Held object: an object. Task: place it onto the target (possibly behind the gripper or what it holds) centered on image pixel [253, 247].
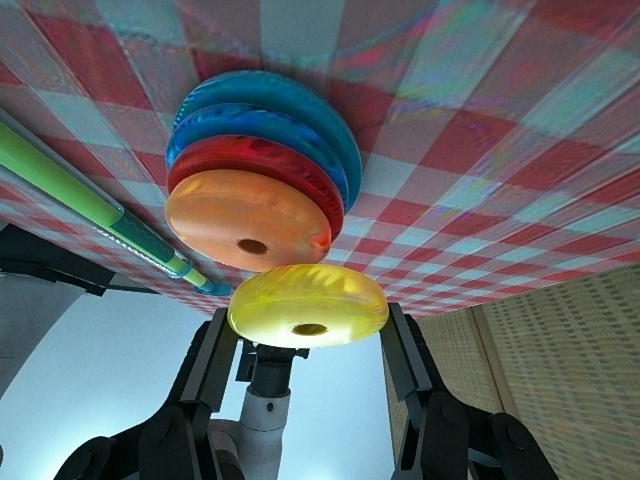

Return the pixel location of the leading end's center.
(309, 302)

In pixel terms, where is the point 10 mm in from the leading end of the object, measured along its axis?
(309, 321)

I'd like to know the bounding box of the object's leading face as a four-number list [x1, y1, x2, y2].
[236, 261, 380, 325]

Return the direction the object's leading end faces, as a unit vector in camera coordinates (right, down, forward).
[-0.04, -0.74, 0.67]

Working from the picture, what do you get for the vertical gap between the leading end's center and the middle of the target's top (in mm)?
25.5 mm

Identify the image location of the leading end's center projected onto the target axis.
(240, 292)

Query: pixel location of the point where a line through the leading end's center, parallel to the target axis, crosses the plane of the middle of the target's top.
(314, 259)

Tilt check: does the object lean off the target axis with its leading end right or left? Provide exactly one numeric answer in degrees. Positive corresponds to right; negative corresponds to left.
-3

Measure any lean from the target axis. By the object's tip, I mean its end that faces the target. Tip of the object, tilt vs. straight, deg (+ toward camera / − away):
-12°

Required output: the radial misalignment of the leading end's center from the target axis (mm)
35.9 mm
